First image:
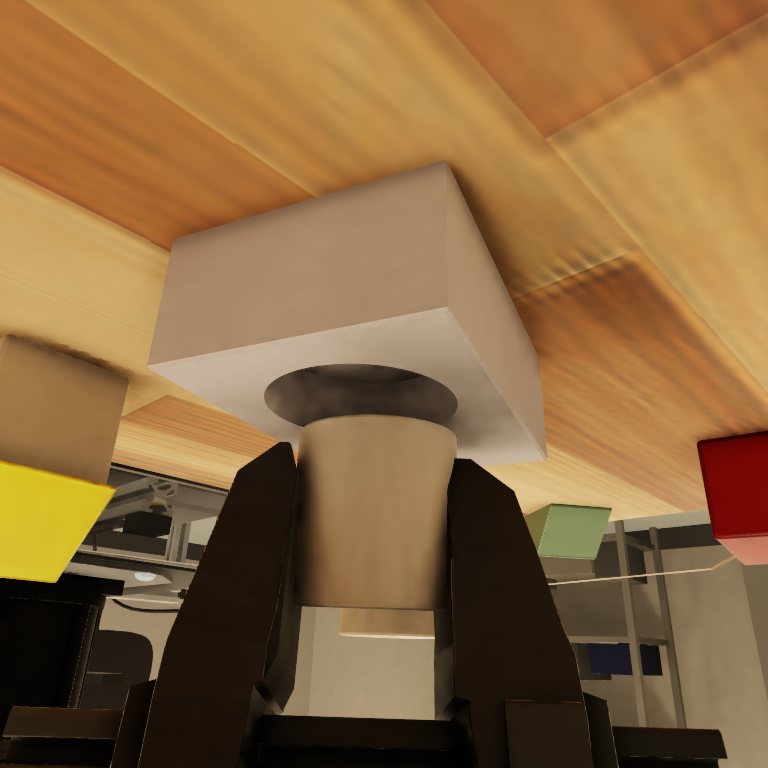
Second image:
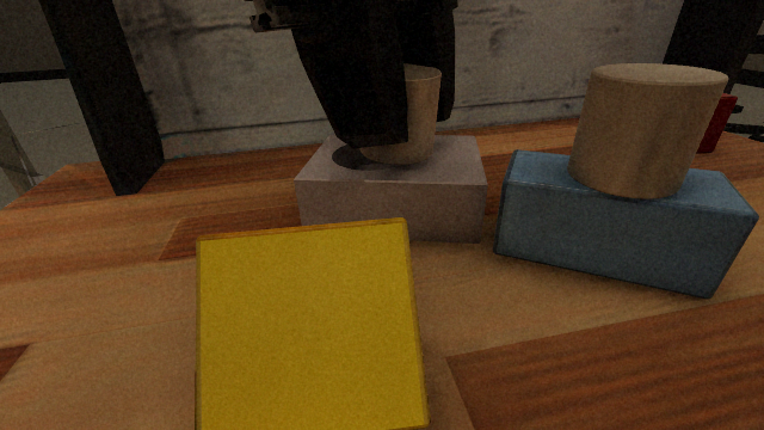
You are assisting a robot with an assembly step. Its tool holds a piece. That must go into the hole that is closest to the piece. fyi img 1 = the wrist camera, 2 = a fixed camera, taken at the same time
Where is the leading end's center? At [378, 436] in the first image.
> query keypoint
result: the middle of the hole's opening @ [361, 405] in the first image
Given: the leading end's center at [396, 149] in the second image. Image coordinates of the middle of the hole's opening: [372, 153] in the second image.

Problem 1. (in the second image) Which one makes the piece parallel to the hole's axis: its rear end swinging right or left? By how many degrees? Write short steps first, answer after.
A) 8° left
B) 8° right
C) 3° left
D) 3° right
Leading end at [396, 149]
10 mm back along its center line: [397, 124]
If it were straight, that would be at [395, 124]
The difference has a component of 1.6 px right
At about 2.67 px/mm, that's 1.6 / 2.67 = 0.6 mm
Its rear end leans asin(0.6 / 10) = 3° that way, so its leading end points left
Final answer: C
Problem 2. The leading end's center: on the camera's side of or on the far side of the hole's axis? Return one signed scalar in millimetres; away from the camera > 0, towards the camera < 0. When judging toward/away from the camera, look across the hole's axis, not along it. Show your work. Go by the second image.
The second image: leading end at [396, 149], hole at [372, 153]
The first image: leading end at [378, 436], hole at [361, 405]
Let g be the gap along the axis, d the offset away from the second image's camera, and s the offset to the right in the second image
s ≈ 9.3 mm
In the second image it looks 1.1 mm out along the axis: 0.93 g + 0.36 d - 0.01 s = 1.1
In the first image it looks 3.4 mm across the axis (right is positive): 0.82 d + 0.58 s = 3.4
Solving: g = 2.2 mm, d = -2.4 mm
Final answer: -2.4
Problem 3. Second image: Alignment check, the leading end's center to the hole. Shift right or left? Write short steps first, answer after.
Leading end at [396, 149], hole at [372, 153]
Gap along the axis ≈ 2.2 mm
Pushed straight in, it lands at [396, 155]
Its miss has a component of 23.6 px right
Scale that way ≈ 2.53 px/mm
Offset = 23.6 / 2.53 = 9.3 mm
Final answer: Left
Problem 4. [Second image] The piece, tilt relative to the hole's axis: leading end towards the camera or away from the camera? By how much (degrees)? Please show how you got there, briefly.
Leading end at [396, 149]
10 mm back along its center line: [397, 124]
If it were straight, that would be at [395, 124]
The difference has a component of 0.3 px towards the camera
At about 0.81 px/mm, that's 0.3 / 0.81 = 0.4 mm
Its rear end leans asin(0.4 / 10) = 2° that way, so its leading end points away from the camera
Final answer: Away, 2°
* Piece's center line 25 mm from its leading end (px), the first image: [372, 580]
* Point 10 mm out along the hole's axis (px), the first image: [358, 462]
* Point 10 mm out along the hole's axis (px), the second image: [371, 129]
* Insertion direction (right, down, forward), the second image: [0.04, 0.86, 0.52]
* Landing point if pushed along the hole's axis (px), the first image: [378, 424]
